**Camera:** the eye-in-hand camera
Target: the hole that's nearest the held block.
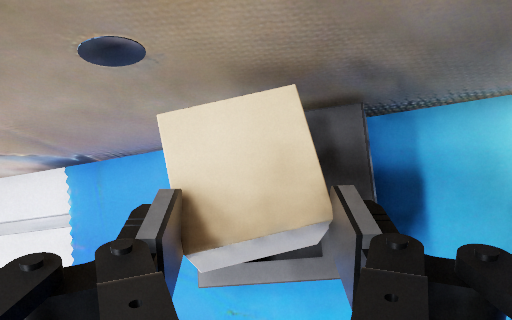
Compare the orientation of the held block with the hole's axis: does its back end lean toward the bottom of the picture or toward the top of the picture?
Up

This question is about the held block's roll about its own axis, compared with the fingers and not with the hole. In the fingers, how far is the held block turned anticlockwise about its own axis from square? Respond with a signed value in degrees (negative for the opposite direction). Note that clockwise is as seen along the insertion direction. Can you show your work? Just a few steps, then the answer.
Across its leading end, its midline runs from (188, 214) to (302, 188)
Square in the fingers, that would run from (187, 202) to (304, 200)
So it's rolled about 13° anticlockwise
So: 13

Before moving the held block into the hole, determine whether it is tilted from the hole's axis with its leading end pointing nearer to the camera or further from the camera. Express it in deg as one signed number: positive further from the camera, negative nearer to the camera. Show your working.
Leading end at (246, 201)
30 mm back along its center line: (244, 180)
If it were straight, that would be at (221, 193)
The difference has a component of 16.1 px nearer to the camera
At about 2.61 px/mm, that's 16.1 / 2.61 = 6.2 mm
Its back end leans asin(6.2 / 30) = 12° that way, so its leading end points further from the camera
So: 12

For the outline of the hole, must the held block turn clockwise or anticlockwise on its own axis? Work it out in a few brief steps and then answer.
Across its leading end, its midline runs from (188, 214) to (302, 188)
Matched to the hole, that would run from (187, 204) to (304, 198)
So it's rolled about 10° anticlockwise
So: Clockwise

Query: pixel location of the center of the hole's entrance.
(266, 208)

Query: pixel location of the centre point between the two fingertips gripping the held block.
(257, 220)

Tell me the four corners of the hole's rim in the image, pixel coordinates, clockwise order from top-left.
(214, 164), (312, 151), (322, 256), (220, 264)

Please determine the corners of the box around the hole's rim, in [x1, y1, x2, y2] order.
[214, 151, 322, 264]

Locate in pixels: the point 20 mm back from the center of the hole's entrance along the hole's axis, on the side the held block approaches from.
(255, 204)

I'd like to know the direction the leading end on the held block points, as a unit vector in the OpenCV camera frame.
[0.00, 0.33, 0.95]

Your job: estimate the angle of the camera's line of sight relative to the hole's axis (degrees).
15 degrees

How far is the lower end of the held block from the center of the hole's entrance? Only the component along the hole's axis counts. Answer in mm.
34.6 mm

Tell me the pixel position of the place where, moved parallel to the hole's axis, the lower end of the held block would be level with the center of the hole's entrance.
(266, 208)
